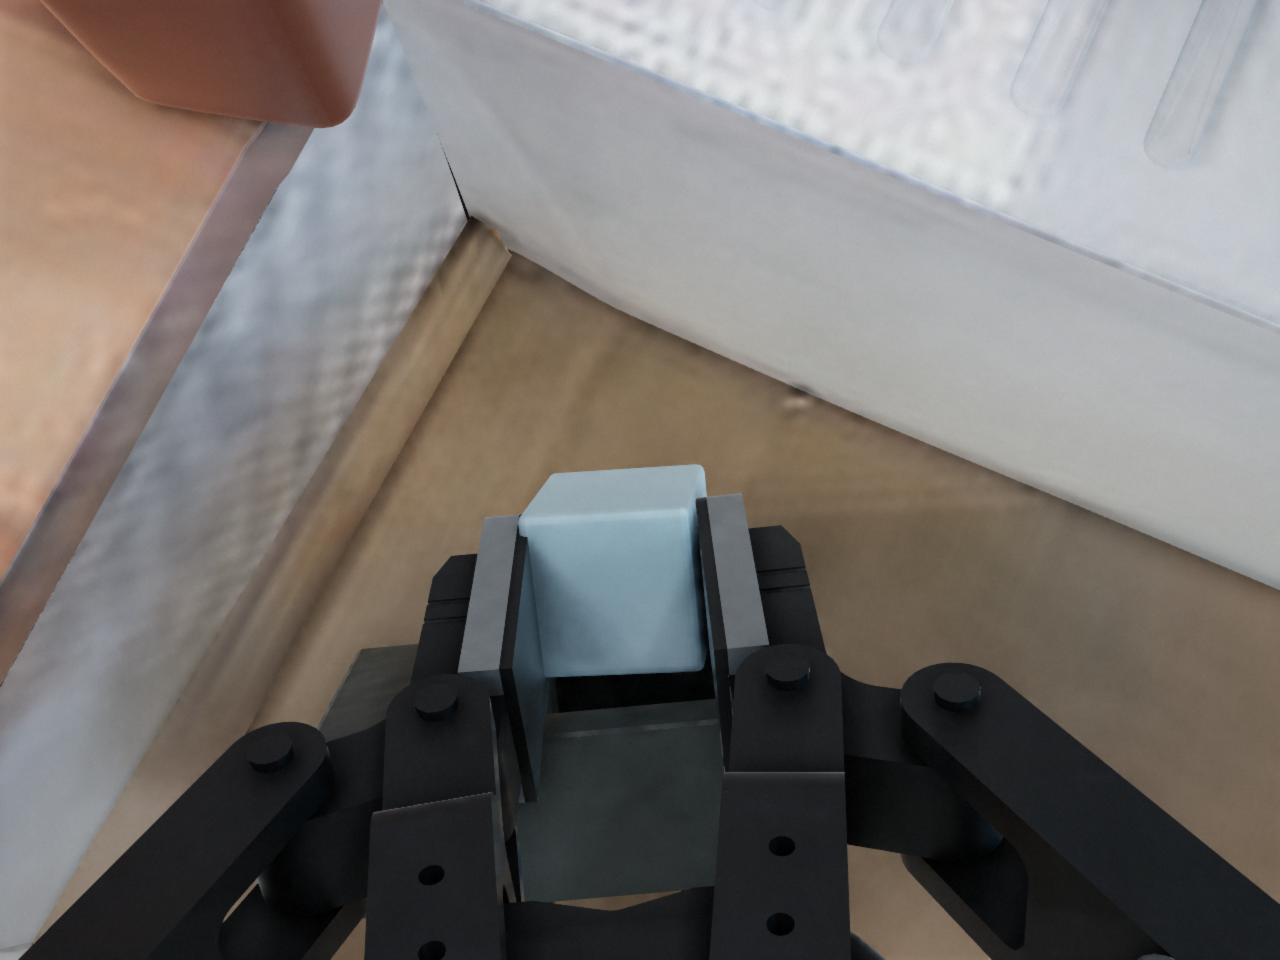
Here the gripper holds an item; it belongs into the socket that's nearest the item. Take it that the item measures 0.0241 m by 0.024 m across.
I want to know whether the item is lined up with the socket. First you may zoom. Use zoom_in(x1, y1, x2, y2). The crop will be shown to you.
zoom_in(530, 410, 890, 770)
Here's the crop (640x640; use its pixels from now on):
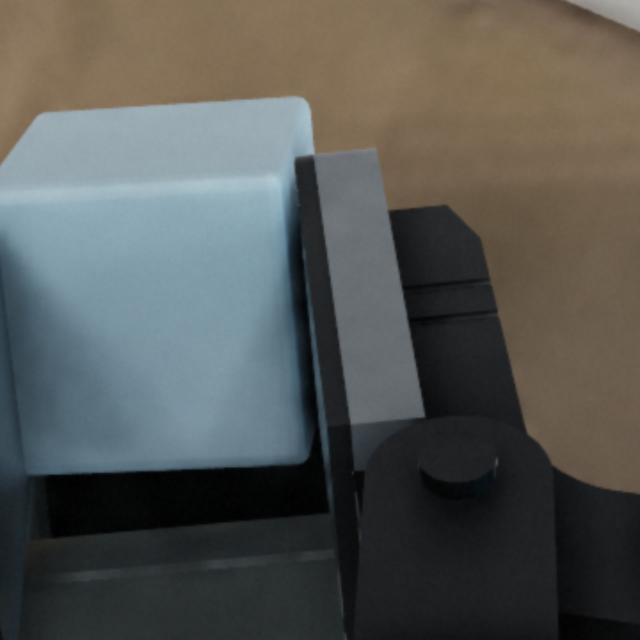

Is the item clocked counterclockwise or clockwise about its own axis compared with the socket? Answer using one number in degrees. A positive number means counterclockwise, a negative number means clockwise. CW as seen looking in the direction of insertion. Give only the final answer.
-8

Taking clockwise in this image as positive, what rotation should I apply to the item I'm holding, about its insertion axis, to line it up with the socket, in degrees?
-8°

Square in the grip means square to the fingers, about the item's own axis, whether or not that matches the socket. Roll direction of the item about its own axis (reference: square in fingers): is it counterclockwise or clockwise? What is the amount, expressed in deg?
7° clockwise

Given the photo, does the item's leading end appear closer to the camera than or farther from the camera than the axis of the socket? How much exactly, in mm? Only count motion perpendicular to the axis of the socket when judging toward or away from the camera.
3.3 mm closer

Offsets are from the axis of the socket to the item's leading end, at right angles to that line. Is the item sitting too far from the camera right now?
No

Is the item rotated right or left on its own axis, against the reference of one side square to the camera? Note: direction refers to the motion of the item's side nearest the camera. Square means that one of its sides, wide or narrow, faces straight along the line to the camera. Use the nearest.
Left

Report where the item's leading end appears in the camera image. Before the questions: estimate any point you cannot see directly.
(180, 417)

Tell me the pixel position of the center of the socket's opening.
(181, 463)

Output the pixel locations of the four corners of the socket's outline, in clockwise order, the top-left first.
(38, 420), (326, 394), (344, 511), (18, 541)

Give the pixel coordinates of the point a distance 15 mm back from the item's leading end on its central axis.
(161, 246)

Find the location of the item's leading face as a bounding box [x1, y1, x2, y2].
[10, 358, 334, 481]

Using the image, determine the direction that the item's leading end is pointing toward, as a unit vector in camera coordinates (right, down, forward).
[0.10, 0.96, 0.25]

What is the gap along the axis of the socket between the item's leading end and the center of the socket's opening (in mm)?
5.5
